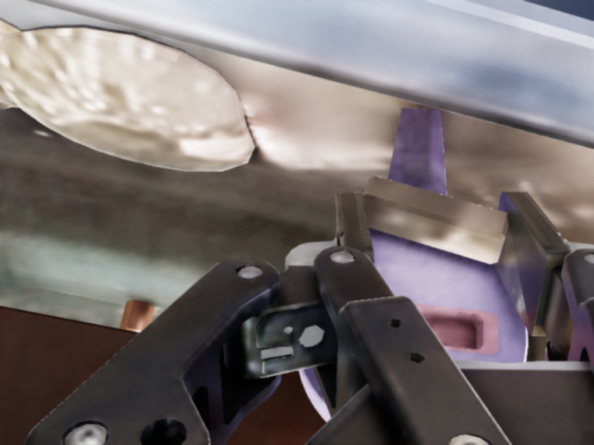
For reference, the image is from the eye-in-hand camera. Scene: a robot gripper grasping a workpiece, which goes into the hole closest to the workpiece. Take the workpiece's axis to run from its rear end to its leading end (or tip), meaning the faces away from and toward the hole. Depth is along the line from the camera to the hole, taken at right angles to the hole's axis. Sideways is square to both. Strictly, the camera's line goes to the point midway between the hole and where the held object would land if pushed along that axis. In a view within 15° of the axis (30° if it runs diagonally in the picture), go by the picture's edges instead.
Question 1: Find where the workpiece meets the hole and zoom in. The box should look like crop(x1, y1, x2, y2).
crop(274, 90, 594, 410)
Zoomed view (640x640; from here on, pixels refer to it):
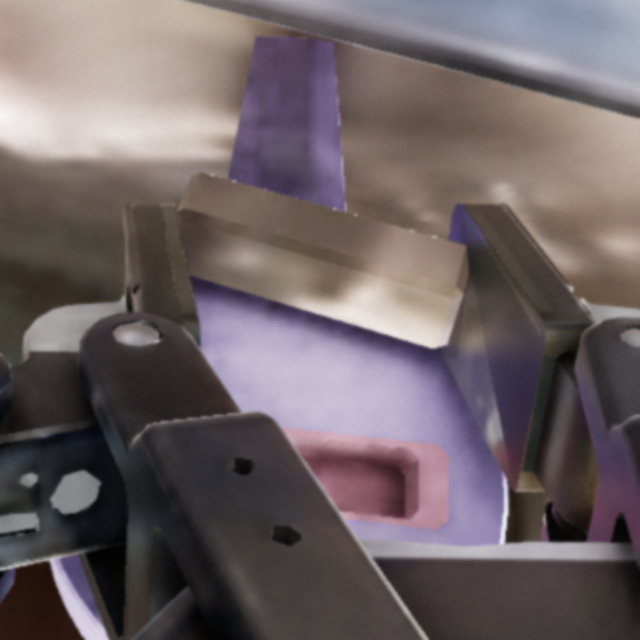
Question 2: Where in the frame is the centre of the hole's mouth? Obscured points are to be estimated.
(269, 467)
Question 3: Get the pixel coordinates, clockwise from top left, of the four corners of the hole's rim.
(126, 416), (418, 449), (418, 520), (118, 485)
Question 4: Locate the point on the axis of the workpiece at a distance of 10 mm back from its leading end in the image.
(322, 247)
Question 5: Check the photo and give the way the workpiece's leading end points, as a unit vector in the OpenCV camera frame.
[0.04, 0.58, 0.81]
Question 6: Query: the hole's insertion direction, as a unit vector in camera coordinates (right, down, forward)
[0.05, 0.44, 0.90]
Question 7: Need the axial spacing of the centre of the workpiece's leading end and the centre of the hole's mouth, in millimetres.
3.6 mm
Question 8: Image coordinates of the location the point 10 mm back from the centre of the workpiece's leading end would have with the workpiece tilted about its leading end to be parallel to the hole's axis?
(323, 257)
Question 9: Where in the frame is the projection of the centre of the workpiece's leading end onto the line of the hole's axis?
(271, 459)
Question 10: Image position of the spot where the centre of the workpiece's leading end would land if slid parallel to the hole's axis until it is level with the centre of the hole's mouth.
(309, 300)
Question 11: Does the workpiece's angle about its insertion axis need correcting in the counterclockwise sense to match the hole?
Yes.
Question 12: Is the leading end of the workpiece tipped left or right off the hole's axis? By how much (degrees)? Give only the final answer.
right, 3.3°
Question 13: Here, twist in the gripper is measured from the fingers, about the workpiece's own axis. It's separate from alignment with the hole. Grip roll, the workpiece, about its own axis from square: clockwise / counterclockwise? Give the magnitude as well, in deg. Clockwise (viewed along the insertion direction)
clockwise, 20.8°
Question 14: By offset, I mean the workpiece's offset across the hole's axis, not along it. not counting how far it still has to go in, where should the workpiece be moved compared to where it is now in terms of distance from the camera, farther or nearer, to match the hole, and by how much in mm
nearer, 25.4 mm
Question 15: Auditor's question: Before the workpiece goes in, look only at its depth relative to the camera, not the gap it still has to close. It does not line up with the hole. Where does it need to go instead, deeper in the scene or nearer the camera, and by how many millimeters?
Nearer the camera, 25.4 mm
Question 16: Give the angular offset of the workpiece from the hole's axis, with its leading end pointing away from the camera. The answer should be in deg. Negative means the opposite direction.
-8.9
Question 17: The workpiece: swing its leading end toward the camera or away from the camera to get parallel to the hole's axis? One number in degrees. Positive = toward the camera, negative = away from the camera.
-8.9
